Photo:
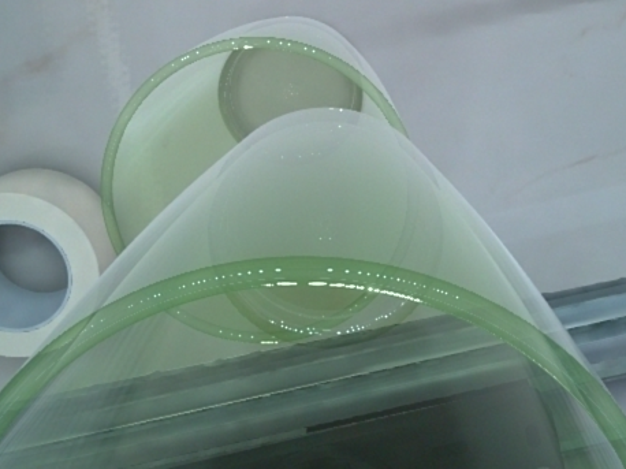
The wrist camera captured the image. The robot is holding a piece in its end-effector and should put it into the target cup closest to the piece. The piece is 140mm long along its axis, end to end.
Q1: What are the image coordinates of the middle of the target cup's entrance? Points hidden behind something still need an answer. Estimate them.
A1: (259, 196)
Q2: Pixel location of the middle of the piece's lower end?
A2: (326, 221)
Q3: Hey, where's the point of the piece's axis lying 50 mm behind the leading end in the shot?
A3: (322, 299)
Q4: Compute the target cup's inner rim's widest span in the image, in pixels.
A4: 300 px
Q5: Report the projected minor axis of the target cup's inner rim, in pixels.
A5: 285 px
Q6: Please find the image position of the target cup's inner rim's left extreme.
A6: (110, 168)
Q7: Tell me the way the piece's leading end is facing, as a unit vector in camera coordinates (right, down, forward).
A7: [0.00, -0.16, 0.99]
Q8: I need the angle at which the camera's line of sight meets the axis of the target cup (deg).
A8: 19 deg
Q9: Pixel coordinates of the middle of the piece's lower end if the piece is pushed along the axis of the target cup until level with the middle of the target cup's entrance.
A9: (326, 216)
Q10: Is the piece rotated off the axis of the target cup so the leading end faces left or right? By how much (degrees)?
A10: 0 deg
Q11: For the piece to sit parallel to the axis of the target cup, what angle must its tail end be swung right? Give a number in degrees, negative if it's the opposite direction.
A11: 0
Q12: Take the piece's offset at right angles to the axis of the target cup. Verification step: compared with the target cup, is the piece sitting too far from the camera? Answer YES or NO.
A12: YES
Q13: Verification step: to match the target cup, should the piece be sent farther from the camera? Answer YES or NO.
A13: NO
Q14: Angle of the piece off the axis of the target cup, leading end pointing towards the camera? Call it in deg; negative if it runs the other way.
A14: -1
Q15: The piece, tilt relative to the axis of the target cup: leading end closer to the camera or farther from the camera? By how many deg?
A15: Farther, 1 deg
